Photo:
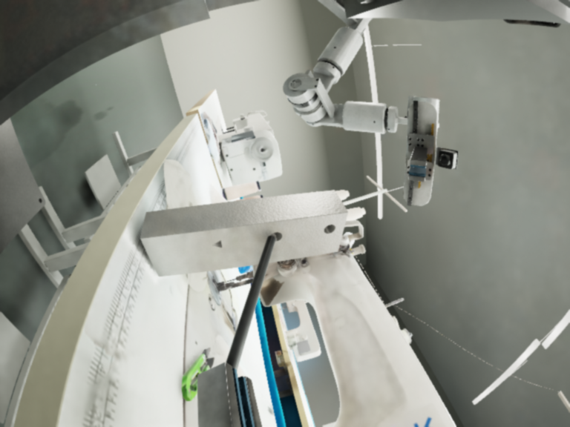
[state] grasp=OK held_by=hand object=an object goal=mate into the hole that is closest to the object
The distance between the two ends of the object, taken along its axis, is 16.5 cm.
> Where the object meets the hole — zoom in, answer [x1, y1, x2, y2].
[230, 200, 330, 300]
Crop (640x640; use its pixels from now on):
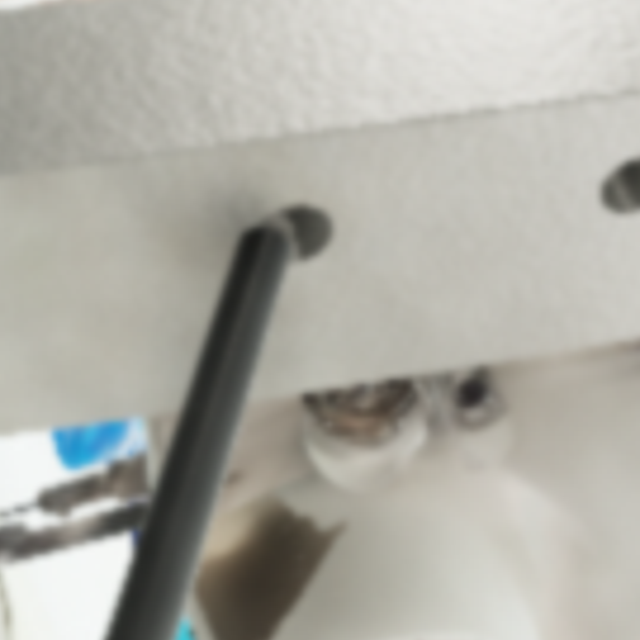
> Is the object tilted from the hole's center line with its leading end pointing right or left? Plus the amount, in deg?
right, 21 degrees
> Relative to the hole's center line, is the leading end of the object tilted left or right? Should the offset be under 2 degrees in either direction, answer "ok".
right
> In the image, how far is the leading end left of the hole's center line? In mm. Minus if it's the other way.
3.9
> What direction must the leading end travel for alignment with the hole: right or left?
right
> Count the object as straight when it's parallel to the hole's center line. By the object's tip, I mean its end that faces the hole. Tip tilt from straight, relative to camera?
11° away from the camera.
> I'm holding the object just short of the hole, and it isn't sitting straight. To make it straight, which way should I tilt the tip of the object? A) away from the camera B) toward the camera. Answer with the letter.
B
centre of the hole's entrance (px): x=292, y=235
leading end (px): x=264, y=247
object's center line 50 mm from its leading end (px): x=170, y=543
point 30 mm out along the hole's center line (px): x=345, y=413
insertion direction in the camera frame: [-0.23, -0.64, 0.73]
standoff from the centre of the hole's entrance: 2.3 mm
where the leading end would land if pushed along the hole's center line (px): x=261, y=235
